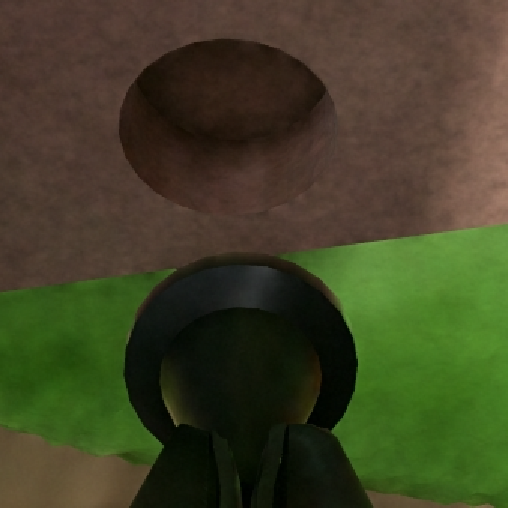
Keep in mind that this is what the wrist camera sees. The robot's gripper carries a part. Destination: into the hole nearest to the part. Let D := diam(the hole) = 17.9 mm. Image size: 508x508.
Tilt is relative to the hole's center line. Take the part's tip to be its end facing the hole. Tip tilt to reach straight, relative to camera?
13° toward the camera.
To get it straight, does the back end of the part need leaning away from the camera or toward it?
Away from the camera
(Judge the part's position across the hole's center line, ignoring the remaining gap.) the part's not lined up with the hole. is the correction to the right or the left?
to the left
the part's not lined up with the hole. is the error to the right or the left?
to the right
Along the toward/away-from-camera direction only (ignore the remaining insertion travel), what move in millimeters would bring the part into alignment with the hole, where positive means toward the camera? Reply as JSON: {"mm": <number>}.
{"mm": 1.7}
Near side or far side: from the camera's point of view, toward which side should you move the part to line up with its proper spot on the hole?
Near side
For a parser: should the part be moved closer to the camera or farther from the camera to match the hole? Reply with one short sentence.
It should be moved closer to the camera.
